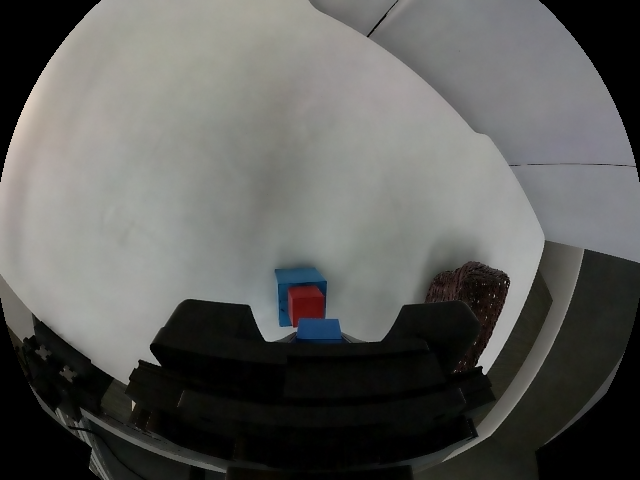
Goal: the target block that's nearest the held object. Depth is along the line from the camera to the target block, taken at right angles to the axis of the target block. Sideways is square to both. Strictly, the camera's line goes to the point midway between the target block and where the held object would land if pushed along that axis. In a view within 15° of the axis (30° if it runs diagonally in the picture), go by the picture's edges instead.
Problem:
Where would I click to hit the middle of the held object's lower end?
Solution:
x=318, y=334
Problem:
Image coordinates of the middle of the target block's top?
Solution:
x=308, y=312
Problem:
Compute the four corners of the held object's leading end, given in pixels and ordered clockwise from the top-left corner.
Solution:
x=298, y=317, x=338, y=318, x=336, y=349, x=298, y=349
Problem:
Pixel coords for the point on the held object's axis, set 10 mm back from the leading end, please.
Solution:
x=318, y=341
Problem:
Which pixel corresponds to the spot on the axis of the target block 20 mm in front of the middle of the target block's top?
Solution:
x=313, y=323
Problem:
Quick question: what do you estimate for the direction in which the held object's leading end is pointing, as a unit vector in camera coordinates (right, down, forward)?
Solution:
[-0.01, -0.13, 0.99]
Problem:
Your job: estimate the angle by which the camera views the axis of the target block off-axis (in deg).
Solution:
30°
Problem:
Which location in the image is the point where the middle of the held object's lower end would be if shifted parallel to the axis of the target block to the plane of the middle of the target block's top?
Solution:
x=308, y=314
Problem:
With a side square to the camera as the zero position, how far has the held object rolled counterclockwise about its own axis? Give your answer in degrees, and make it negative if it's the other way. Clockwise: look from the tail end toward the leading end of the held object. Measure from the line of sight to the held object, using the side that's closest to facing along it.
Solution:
-2
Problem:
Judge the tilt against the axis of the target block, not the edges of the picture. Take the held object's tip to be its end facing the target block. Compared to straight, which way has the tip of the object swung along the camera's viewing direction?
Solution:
Away from the camera
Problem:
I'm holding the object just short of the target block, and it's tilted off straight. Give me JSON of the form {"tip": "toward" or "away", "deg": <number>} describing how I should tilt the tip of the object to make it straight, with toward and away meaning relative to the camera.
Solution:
{"tip": "toward", "deg": 7}
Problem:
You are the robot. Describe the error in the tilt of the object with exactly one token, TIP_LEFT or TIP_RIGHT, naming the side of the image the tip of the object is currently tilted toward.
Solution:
TIP_RIGHT
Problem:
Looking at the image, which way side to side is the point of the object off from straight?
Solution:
Right
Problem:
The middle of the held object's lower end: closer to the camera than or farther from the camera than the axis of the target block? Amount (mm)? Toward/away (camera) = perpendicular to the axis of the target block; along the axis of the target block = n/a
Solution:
Farther, 2 mm
